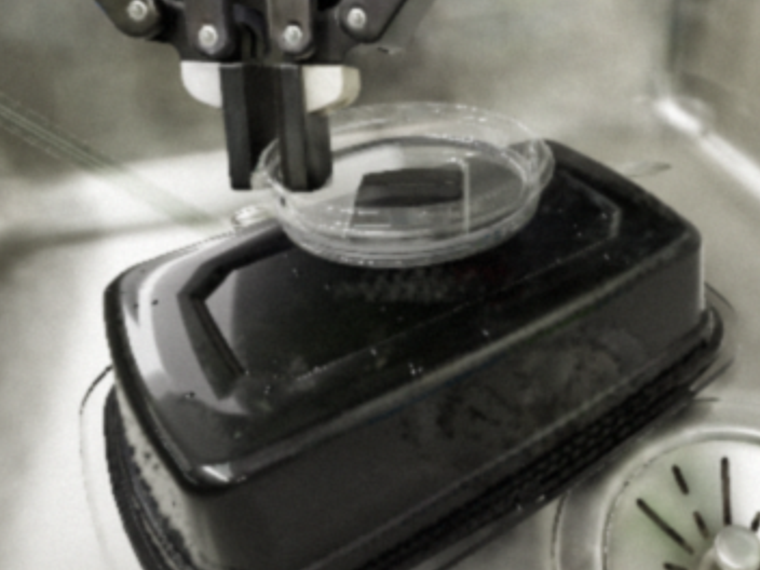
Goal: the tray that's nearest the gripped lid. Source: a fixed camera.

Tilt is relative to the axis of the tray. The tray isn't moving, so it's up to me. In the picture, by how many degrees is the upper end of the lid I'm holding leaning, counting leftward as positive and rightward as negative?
-2°
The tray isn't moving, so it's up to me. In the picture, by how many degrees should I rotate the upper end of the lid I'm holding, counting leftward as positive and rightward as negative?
2°
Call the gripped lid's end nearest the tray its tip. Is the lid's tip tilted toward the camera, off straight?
Yes.
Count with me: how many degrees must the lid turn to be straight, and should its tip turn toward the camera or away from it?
2 degrees, away from the camera.
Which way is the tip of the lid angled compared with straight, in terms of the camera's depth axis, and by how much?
Toward the camera, 2°
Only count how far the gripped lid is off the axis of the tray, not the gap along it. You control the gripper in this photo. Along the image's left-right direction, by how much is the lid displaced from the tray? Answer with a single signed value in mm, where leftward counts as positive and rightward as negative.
+1.3 mm
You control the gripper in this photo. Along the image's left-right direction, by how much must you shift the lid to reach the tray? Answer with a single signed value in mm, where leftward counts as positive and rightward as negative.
-1.3 mm
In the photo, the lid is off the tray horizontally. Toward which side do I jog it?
The right side
